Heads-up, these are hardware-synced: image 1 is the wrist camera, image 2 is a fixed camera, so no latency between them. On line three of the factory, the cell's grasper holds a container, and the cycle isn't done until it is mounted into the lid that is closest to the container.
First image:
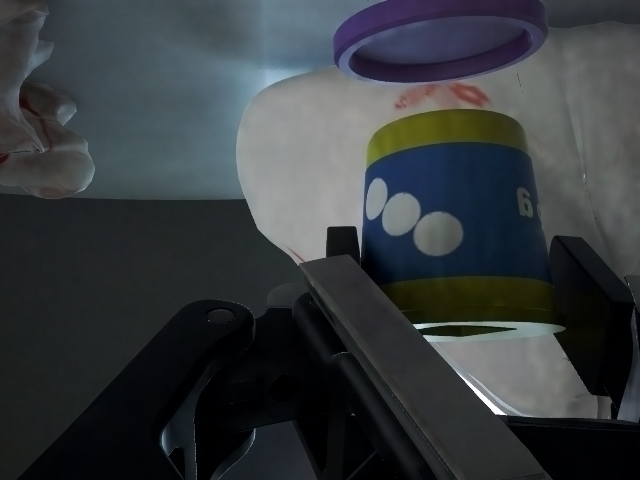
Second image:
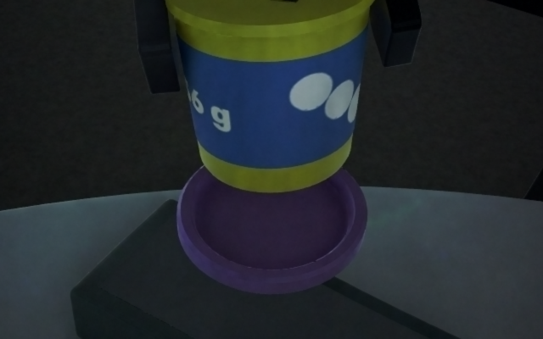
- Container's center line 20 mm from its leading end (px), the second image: (272, 80)
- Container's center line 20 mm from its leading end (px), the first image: (449, 218)
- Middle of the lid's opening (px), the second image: (272, 205)
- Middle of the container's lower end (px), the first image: (444, 139)
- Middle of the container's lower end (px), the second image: (275, 150)
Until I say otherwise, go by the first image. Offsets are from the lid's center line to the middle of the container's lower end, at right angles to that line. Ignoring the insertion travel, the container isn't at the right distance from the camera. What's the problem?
It's too far from the camera.
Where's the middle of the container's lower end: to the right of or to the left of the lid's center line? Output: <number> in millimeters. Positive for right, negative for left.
0
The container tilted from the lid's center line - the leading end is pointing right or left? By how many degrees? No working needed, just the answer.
0.9° right
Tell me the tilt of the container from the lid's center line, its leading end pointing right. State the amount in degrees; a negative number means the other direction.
0.9
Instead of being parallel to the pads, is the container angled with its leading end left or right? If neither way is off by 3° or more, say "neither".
neither
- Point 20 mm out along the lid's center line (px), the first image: (444, 135)
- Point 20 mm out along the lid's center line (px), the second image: (274, 151)
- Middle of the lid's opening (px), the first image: (438, 54)
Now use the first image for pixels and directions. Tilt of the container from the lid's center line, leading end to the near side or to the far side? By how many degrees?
10.0° to the far side
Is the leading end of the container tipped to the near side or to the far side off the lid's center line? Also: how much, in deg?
10.0° to the far side
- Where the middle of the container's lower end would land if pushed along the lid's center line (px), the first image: (438, 55)
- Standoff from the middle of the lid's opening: 21 mm
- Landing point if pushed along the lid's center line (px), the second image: (273, 207)
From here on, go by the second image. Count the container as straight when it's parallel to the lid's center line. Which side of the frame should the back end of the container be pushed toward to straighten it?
Right
